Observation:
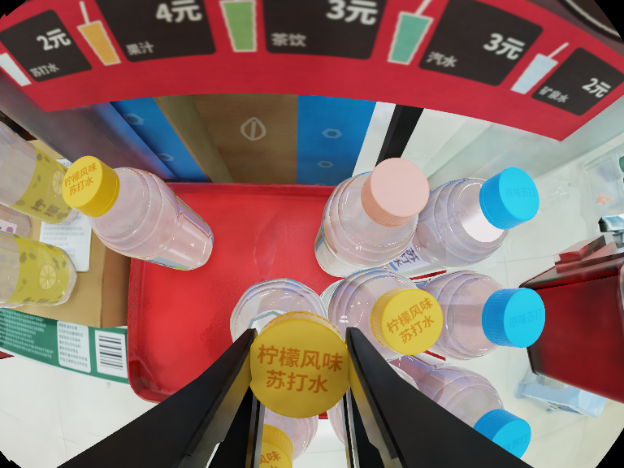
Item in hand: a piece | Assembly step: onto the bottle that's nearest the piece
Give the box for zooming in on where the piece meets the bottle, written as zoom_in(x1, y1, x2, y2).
zoom_in(200, 270, 370, 440)
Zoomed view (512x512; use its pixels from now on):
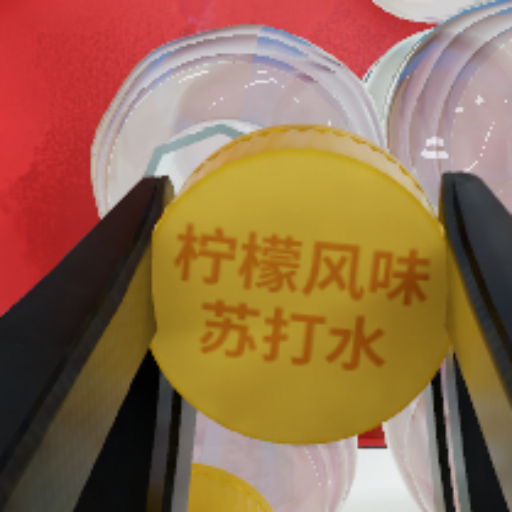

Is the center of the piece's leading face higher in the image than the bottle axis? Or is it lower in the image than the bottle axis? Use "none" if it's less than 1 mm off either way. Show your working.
Leading end at (301, 260), bottle at (220, 213)
Gap along the axis ≈ 27.8 mm
Pushed straight on, it lands at (299, 224)
Its miss has a component of 9.7 px down in the image
Scale that way ≈ 6.9 px/mm
Offset = 9.7 / 6.9 = 1.4 mm
Final answer: lower

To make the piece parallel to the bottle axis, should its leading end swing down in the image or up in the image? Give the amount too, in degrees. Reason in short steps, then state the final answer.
Leading end at (301, 260)
10 mm back along its center line: (300, 282)
If it were straight, that would be at (303, 278)
The difference has a component of 3.9 px down in the image
At about 9.42 px/mm, that's 3.9 / 9.42 = 0.4 mm
Its rear end leans asin(0.4 / 10) = 2° that way, so its leading end points up in the image
Final answer: down, 2°

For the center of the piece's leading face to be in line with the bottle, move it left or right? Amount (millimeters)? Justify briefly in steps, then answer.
Leading end at (301, 260), bottle at (220, 213)
Gap along the axis ≈ 27.8 mm
Pushed straight on, it lands at (299, 224)
Its miss has a component of 78.7 px right
Scale that way ≈ 7.14 px/mm
Offset = 78.7 / 7.14 = 11.0 mm
Final answer: left, 11.0 mm
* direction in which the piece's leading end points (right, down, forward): [-0.02, 0.16, 0.99]
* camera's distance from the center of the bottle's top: 13.5 cm
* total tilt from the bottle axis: 3°
